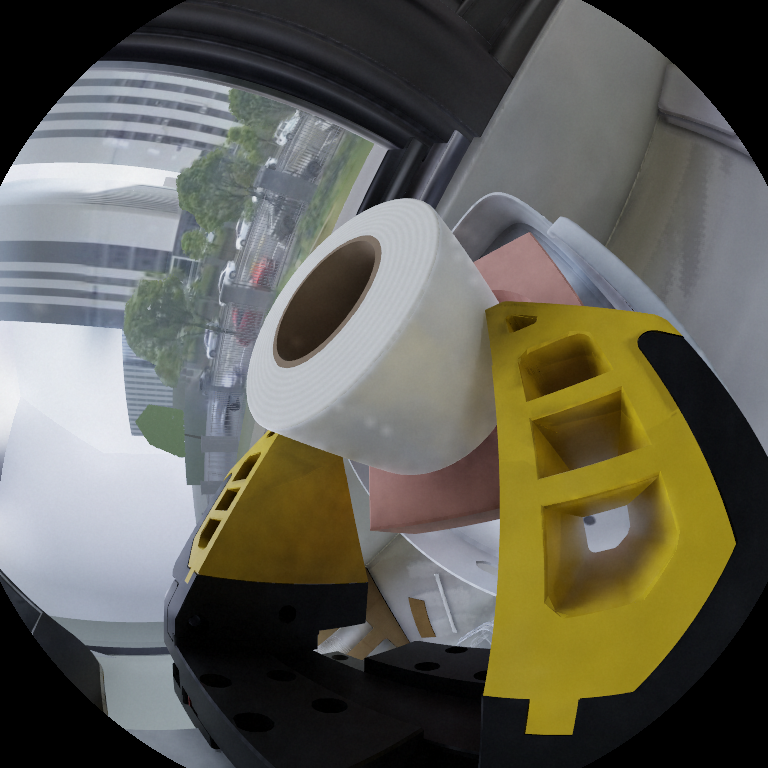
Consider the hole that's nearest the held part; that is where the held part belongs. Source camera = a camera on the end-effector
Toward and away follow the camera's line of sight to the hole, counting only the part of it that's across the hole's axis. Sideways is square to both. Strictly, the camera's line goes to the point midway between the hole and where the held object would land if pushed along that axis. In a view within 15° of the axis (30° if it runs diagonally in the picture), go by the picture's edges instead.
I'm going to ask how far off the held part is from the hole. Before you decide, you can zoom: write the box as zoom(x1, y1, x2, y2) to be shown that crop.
zoom(280, 150, 670, 540)
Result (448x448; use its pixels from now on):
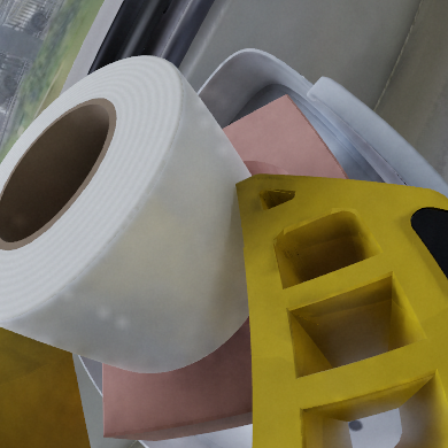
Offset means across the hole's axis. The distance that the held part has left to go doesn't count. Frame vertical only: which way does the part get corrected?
Toward the top
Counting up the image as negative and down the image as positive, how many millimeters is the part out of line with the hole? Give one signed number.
+16 mm
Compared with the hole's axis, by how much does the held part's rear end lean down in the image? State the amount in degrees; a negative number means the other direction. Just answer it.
0
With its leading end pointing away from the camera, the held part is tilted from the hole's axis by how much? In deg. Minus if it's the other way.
1
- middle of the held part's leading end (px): [162, 257]
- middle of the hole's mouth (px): [219, 237]
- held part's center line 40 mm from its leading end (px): [53, 173]
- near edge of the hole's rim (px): [286, 296]
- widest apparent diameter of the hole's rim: 192 px
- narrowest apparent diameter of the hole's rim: 151 px
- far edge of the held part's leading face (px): [116, 207]
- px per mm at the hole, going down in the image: 3.0
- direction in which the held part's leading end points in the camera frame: [0.63, 0.41, 0.66]
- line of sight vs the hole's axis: 40°
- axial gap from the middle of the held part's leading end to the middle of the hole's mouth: 21 mm
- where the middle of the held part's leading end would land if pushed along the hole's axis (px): [197, 285]
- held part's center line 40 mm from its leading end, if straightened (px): [52, 172]
